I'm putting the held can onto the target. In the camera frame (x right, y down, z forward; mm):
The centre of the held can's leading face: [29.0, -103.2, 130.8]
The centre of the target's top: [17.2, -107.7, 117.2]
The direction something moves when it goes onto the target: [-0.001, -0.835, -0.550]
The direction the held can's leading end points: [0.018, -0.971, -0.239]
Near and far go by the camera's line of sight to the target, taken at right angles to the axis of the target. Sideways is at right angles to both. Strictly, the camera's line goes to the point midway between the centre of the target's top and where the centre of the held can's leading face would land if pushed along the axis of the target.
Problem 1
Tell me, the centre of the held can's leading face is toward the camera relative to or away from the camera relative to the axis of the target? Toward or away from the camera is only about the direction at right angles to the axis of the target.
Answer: Away
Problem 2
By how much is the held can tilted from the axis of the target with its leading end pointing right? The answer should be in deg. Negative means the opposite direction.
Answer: -2
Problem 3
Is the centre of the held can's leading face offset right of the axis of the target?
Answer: Yes
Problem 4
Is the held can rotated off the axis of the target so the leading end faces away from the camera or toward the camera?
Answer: Away
